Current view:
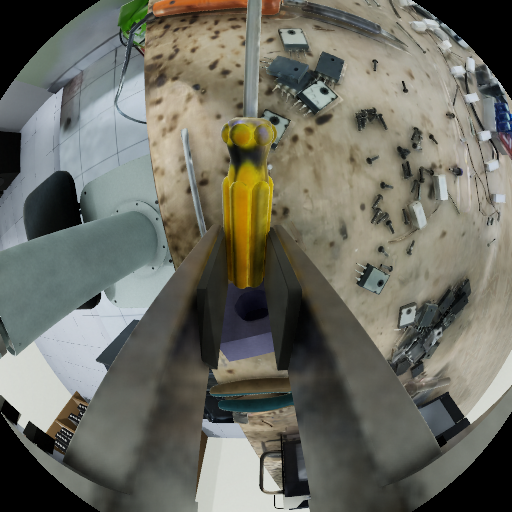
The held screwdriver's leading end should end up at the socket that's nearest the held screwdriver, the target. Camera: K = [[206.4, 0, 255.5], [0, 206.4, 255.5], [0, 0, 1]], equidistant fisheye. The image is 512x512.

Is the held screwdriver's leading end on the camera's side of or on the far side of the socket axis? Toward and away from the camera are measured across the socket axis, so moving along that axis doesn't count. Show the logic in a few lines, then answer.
Leading end at (246, 278), socket at (253, 304)
Gap along the axis ≈ 10.8 mm
Pushed straight in, it lands at (250, 293)
Its miss has a component of 11.8 px away from the camera
Scale that way ≈ 1.46 px/mm
Offset = 11.8 / 1.46 = 8.1 mm
Answer: Far side

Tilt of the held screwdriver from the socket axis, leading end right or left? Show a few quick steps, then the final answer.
Leading end at (246, 278)
50 mm back along its center line: (247, 175)
If it were straight, that would be at (216, 178)
The difference has a component of 30.7 px right
At about 2.8 px/mm, that's 30.7 / 2.8 = 11.0 mm
Its tail end leans asin(11.0 / 50) = 13° that way, so its leading end points left
Answer: Left

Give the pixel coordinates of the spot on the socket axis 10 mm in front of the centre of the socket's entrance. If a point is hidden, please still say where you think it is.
(249, 291)

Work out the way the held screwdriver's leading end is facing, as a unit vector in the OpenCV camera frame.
[-0.04, 0.79, 0.61]

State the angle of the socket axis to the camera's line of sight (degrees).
40°
